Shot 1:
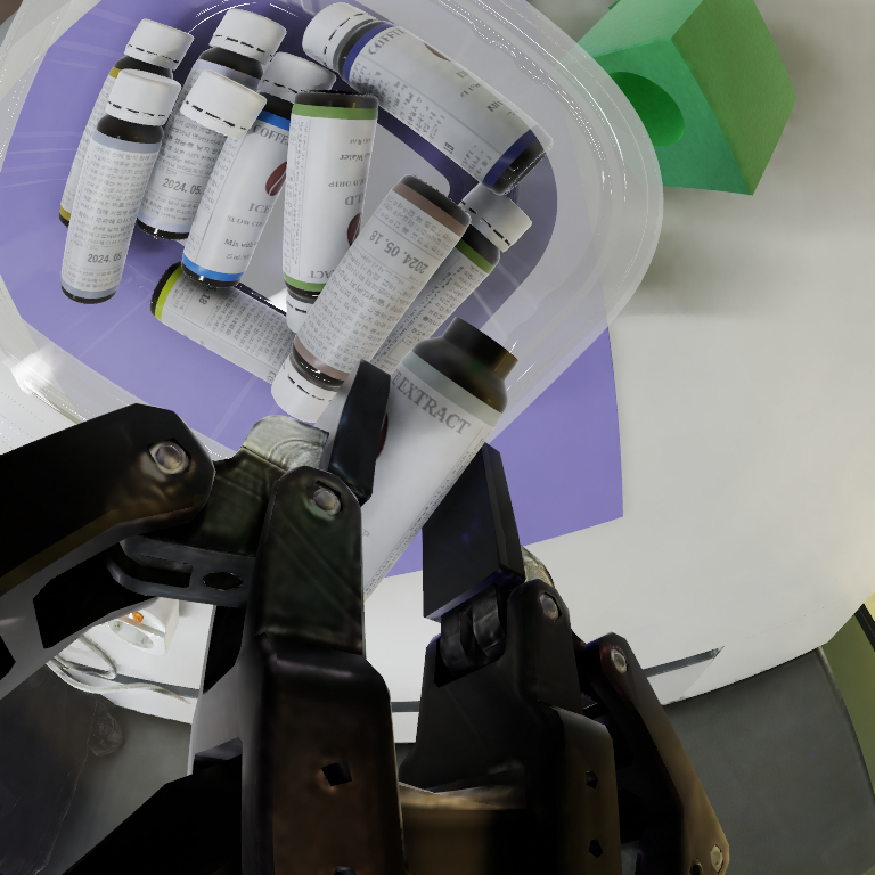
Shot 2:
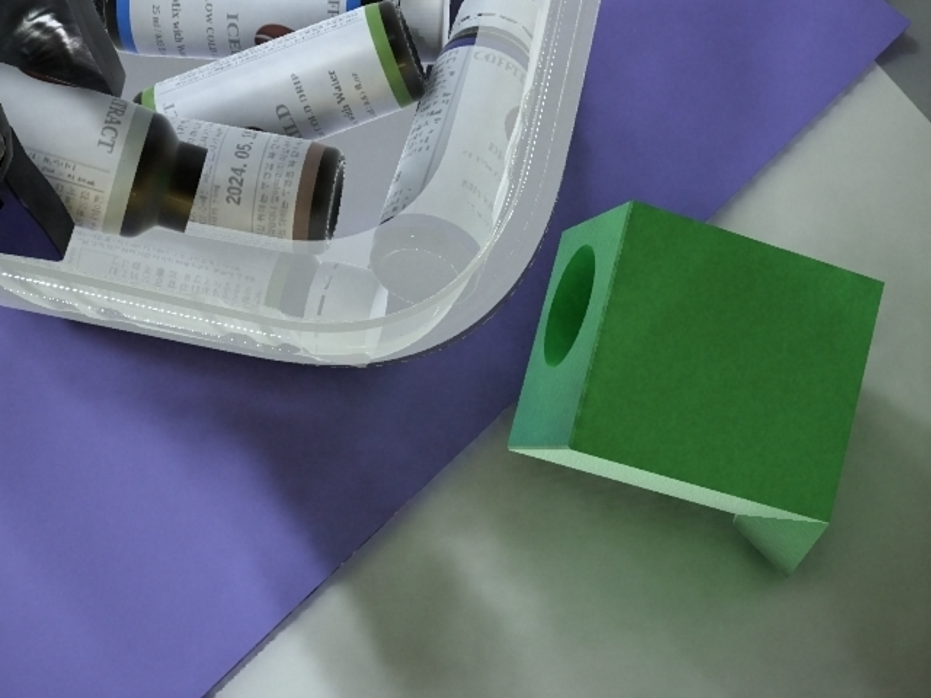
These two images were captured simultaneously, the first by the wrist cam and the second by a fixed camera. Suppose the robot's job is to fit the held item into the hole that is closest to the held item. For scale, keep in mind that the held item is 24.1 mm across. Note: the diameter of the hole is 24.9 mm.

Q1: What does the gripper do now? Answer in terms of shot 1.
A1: Shift the held item 2.3 mm left and 2.4 mm away from the camera. Then slide it straight in.
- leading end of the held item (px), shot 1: (486,338)
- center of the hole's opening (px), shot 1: (639,110)
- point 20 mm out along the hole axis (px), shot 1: (604,156)
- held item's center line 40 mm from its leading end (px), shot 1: (380,490)
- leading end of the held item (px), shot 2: (196,191)
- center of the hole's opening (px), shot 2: (568,305)
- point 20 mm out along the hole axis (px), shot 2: (472,276)
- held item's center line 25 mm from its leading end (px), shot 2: (58,150)
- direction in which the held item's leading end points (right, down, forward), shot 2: [0.94, 0.27, 0.21]
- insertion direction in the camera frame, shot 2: [0.93, 0.28, 0.22]
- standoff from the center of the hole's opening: 74.2 mm
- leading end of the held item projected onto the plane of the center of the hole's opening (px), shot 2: (573,307)
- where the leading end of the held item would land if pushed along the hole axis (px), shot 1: (650,111)

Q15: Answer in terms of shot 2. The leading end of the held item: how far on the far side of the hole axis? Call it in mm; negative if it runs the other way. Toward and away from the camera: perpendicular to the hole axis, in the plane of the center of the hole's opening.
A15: -3.3

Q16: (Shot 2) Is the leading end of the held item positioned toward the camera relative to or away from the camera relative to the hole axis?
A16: toward
